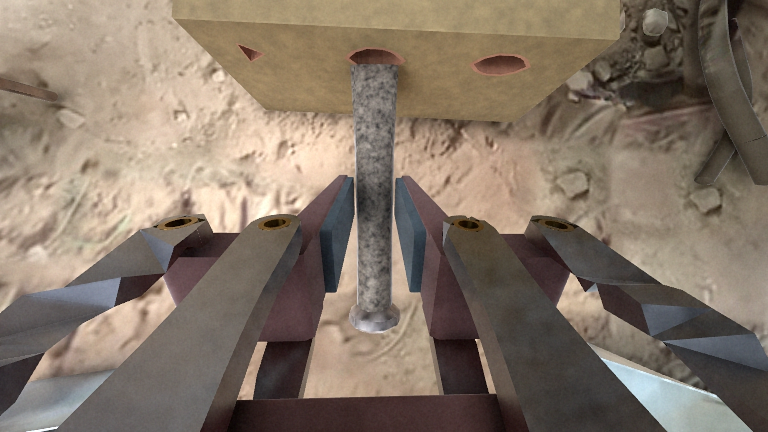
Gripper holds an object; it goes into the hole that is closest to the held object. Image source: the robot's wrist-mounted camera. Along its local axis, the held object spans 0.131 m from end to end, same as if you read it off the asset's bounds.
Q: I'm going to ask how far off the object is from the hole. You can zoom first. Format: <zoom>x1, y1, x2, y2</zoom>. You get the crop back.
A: <zoom>230, 20, 470, 260</zoom>
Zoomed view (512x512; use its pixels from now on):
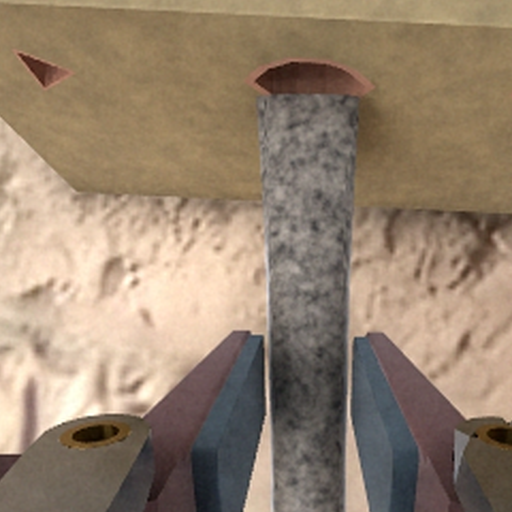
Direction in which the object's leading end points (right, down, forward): [0.00, -1.00, -0.04]
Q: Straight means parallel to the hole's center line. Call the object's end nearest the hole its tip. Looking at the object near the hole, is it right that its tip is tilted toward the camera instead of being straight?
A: Yes
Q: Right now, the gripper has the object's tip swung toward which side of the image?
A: Left
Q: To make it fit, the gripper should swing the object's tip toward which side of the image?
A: Right
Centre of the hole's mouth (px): (309, 84)
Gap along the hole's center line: 3.1 mm
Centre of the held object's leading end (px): (307, 96)
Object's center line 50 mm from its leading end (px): (308, 313)
